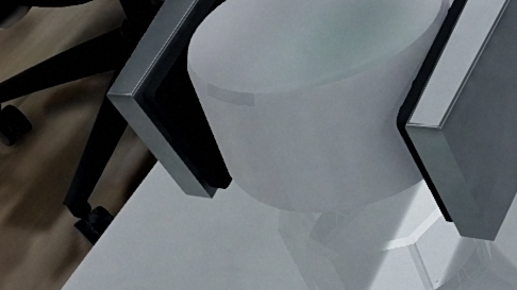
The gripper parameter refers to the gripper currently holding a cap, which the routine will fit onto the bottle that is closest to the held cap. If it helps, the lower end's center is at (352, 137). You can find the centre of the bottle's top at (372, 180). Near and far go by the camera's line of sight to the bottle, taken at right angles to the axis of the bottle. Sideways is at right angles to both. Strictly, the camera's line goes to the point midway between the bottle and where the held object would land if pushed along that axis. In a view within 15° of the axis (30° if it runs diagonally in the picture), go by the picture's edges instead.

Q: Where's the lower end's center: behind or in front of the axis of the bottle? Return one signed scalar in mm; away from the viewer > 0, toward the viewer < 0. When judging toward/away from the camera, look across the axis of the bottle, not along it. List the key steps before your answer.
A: Lower end at (352, 137), bottle at (372, 180)
Gap along the axis ≈ 6.4 mm
Pushed straight on, it lands at (367, 170)
Its miss has a component of 11.3 px away from the viewer
Scale that way ≈ 4.87 px/mm
Offset = 11.3 / 4.87 = 2.3 mm
So: 2.3
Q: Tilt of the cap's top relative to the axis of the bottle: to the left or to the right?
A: right
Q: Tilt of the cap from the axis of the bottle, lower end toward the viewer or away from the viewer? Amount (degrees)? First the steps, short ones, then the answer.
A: If it were straight, the cap would be seen about 50° from end-on
It's seen about 56° from end-on
Its top leans 56 - 50 = 6° away from the viewer, so its lower end points toward the viewer
So: 6° toward
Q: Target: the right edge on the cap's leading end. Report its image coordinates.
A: (467, 97)
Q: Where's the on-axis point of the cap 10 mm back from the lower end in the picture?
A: (332, 75)
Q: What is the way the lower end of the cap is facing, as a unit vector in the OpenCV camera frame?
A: [0.19, 0.79, 0.58]
